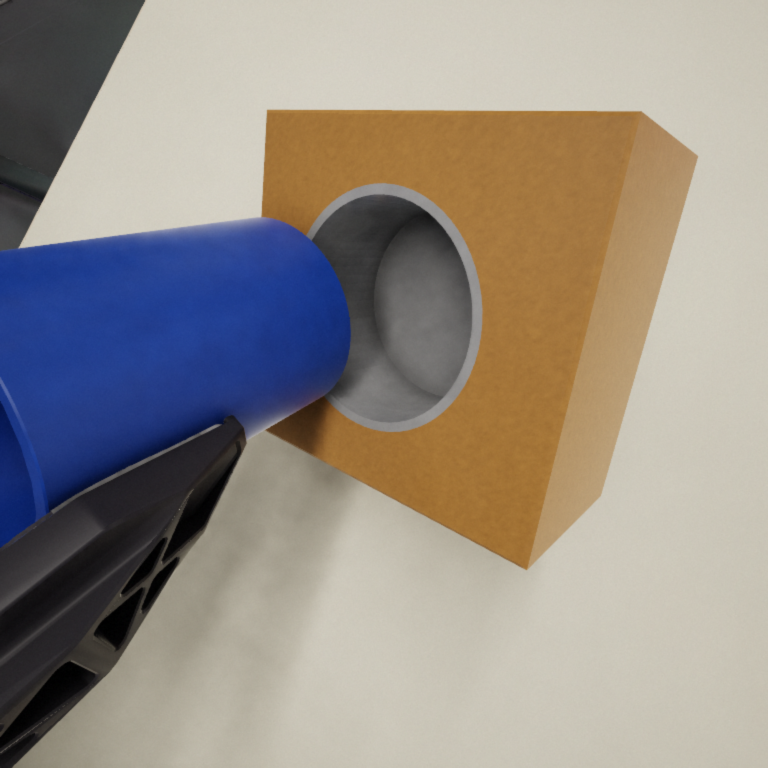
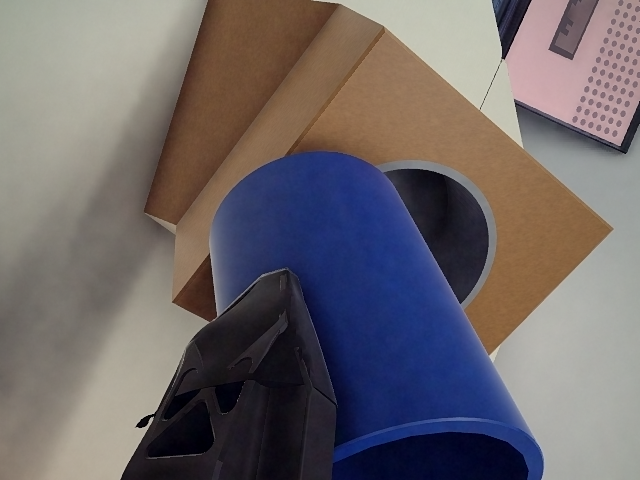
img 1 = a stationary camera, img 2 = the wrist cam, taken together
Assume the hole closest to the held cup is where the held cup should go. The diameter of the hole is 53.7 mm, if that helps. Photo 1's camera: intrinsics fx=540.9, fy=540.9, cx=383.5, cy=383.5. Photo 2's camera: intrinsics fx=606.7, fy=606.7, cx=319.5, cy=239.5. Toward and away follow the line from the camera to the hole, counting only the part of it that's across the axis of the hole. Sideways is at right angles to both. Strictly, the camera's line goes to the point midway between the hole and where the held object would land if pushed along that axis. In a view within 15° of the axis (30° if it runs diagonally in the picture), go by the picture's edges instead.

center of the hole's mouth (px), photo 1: (373, 312)
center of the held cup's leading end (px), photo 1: (273, 315)
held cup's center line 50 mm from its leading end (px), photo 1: (95, 377)
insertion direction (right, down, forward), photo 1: [0.63, -0.17, 0.76]
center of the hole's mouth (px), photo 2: (398, 259)
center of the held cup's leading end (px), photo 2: (308, 237)
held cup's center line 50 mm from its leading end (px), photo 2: (359, 395)
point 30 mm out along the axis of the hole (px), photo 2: (435, 319)
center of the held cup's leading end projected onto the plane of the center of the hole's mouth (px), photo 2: (304, 226)
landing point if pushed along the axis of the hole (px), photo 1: (292, 313)
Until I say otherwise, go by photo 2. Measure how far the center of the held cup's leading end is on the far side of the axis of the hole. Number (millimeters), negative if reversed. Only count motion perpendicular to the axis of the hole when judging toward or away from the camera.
-22.6
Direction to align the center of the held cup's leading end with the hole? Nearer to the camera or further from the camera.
further
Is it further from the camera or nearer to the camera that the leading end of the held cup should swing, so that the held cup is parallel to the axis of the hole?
further
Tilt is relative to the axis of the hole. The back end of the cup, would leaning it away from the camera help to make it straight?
No
